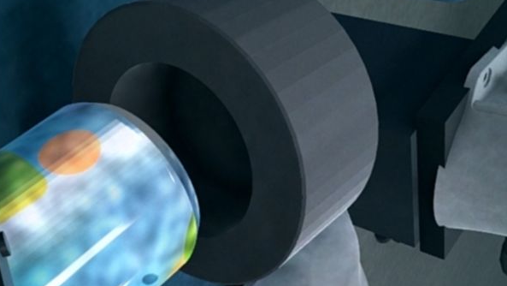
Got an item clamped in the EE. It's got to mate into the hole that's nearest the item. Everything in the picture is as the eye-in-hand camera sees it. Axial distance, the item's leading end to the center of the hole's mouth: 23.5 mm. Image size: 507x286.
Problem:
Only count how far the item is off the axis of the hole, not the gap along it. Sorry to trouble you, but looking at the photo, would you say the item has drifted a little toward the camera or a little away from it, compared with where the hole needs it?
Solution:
toward

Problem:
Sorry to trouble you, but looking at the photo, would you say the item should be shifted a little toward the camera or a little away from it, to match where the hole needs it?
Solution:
away

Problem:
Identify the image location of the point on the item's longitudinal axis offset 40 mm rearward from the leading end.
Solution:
(29, 261)

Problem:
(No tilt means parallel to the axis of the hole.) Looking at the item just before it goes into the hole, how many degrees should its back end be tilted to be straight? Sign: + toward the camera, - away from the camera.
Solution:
+7°

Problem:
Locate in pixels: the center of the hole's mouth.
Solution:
(175, 153)

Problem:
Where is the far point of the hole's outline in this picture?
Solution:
(128, 182)

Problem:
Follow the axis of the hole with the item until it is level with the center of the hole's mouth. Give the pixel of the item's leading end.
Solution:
(189, 144)

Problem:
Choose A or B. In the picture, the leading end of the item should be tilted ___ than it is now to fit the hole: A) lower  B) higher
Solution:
A

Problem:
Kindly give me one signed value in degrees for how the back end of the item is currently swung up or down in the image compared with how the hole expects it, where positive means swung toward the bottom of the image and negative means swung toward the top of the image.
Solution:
+6°

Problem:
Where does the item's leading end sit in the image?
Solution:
(136, 176)

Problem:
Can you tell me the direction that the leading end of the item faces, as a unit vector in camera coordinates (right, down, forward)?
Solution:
[0.65, -0.56, 0.52]

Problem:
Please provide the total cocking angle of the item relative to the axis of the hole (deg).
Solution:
10°
